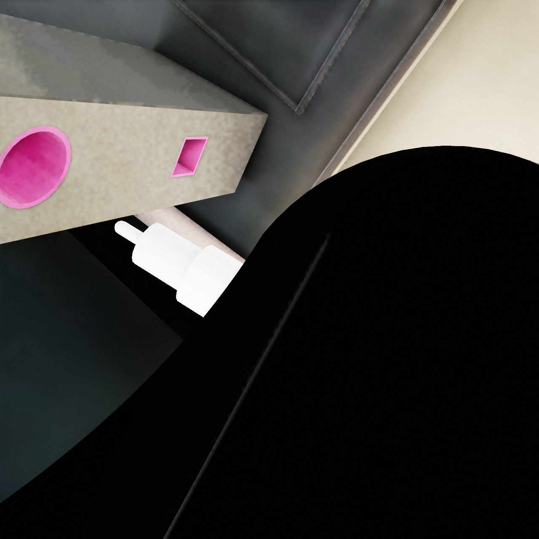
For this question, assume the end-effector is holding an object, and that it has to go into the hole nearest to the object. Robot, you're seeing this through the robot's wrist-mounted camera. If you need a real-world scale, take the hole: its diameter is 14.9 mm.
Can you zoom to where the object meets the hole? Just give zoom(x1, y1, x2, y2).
zoom(0, 50, 280, 330)
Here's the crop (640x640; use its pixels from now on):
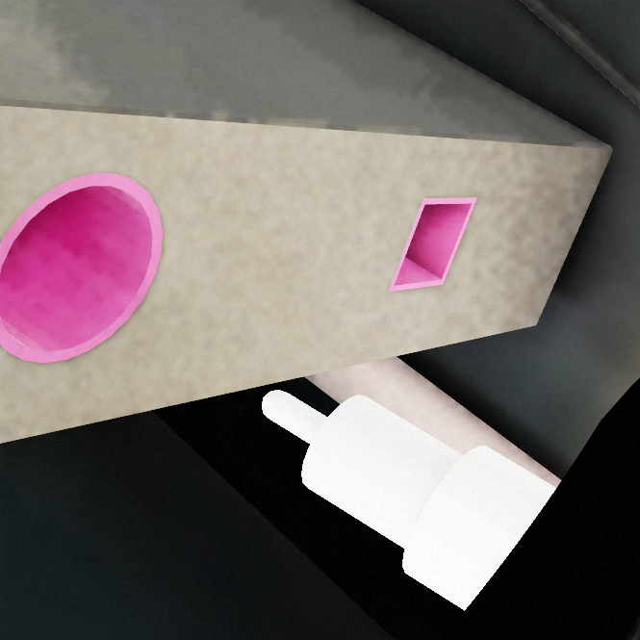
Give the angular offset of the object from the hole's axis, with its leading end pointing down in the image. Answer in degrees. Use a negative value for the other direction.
3
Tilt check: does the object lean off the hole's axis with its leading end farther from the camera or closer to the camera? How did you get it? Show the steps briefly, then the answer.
Leading end at x=265, y=398
10 mm back along its center line: x=365, y=459
If it were straight, that would be at x=359, y=462
The difference has a component of 3.5 px farther from the camera
At about 5.36 px/mm, that's 3.5 / 5.36 = 0.7 mm
Its tail end leans asin(0.7 / 10) = 4° that way, so its leading end points closer to the camera
So: Closer
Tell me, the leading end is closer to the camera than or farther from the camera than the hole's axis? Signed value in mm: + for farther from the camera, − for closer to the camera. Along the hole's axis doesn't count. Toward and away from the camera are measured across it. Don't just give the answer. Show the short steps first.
Leading end at x=265, y=398, hole at x=79, y=270
Gap along the axis ≈ 17.7 mm
Pushed straight in, it lands at x=109, y=291
Its miss has a component of 36.7 px farther from the camera
Scale that way ≈ 8.35 px/mm
Offset = 36.7 / 8.35 = 4.4 mm
So: 4.4
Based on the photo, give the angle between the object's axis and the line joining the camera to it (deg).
64
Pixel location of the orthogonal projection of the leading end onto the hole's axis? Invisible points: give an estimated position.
x=240, y=381
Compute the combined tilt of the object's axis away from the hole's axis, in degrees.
5
